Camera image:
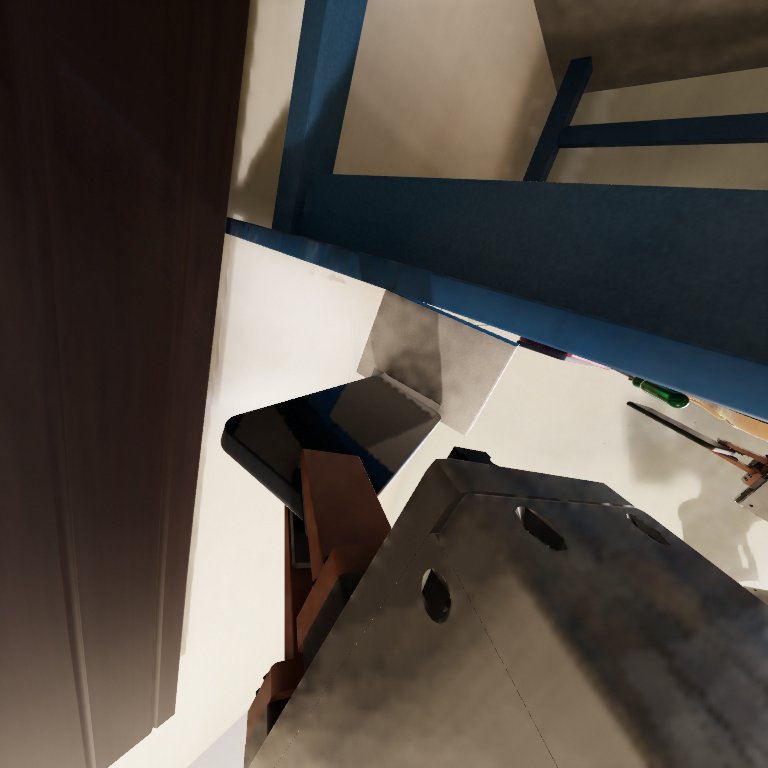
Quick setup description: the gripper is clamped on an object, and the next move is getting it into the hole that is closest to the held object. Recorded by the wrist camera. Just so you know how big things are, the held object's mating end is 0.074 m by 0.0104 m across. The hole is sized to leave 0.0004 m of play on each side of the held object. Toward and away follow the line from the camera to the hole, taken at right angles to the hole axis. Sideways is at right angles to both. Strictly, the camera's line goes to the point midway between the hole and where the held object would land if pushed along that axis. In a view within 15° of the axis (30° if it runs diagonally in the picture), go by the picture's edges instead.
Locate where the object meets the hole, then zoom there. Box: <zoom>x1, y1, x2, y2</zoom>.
<zoom>180, 330, 500, 650</zoom>
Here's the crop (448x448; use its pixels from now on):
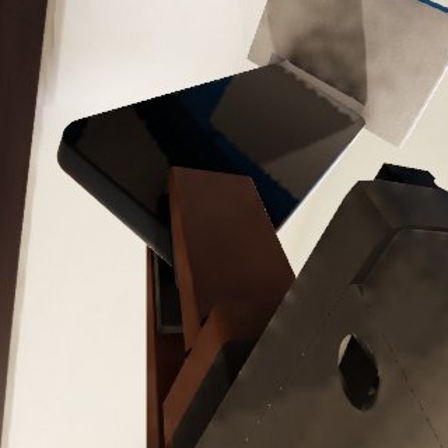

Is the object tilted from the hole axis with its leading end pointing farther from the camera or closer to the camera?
farther

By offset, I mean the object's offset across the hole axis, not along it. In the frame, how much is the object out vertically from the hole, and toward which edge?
9 mm, toward the bottom edge

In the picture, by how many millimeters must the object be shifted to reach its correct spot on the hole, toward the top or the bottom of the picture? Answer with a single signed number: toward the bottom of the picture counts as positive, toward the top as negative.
-9 mm

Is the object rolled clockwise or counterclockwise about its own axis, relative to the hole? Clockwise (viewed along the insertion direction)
clockwise

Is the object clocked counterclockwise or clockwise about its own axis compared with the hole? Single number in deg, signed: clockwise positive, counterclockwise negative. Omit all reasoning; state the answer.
3.5

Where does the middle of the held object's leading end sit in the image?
[318, 95]

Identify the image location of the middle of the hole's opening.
[313, 83]

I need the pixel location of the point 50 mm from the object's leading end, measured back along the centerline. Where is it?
[289, 113]

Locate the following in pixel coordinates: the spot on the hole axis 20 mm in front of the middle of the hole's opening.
[300, 89]

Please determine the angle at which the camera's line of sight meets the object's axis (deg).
22.3 degrees

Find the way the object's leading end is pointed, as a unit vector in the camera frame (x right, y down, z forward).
[0.40, -0.15, 0.90]

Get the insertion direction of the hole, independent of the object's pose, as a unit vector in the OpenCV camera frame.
[0.47, -0.17, 0.87]

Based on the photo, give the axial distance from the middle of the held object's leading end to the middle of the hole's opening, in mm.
2 mm

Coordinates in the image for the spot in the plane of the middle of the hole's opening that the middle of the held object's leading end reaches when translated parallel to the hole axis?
[319, 95]

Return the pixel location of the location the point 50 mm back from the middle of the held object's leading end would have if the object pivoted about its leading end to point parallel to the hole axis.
[283, 114]
